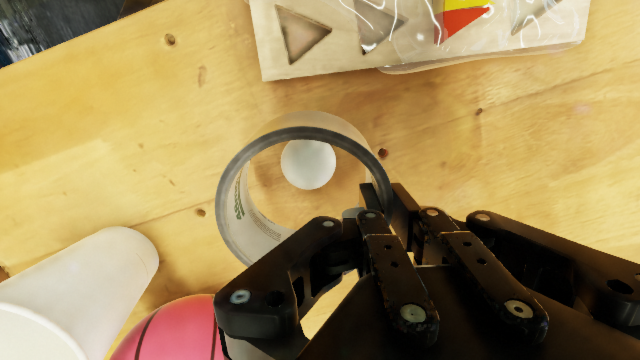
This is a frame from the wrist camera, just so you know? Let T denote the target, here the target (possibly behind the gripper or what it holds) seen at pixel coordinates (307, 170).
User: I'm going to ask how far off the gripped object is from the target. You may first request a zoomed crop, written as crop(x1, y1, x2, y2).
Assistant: crop(190, 90, 390, 290)
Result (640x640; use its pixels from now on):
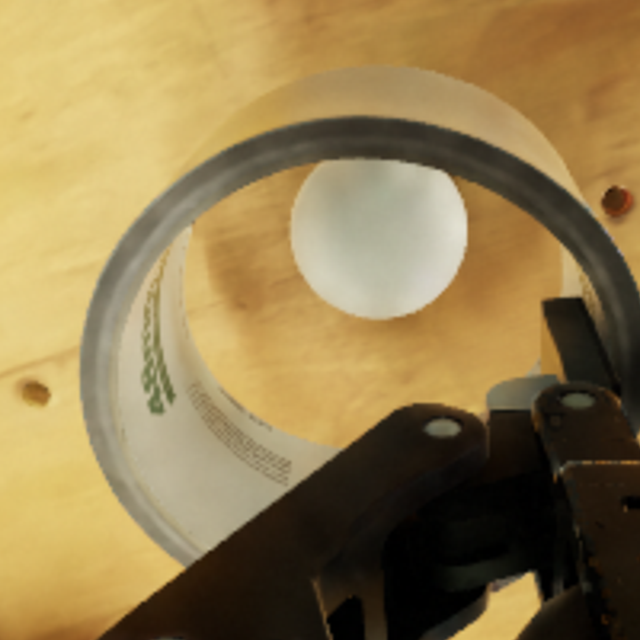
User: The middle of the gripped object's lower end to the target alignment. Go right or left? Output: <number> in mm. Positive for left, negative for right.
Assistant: -0.6
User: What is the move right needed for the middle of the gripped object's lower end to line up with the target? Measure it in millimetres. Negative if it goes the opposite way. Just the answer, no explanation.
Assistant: +0.6
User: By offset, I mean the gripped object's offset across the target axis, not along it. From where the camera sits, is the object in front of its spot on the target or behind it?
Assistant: behind
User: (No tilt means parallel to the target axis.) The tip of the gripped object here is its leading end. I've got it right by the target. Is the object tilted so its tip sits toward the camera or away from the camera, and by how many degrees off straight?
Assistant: Tip toward the camera, 2°
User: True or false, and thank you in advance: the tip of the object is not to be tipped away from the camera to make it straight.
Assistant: False
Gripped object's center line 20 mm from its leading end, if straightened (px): (365, 318)
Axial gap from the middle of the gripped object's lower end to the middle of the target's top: 2.6 mm
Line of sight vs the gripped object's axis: 21°
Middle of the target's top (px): (376, 256)
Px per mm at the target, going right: 4.8
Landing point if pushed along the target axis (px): (370, 279)
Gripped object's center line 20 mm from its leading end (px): (365, 322)
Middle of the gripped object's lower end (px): (370, 283)
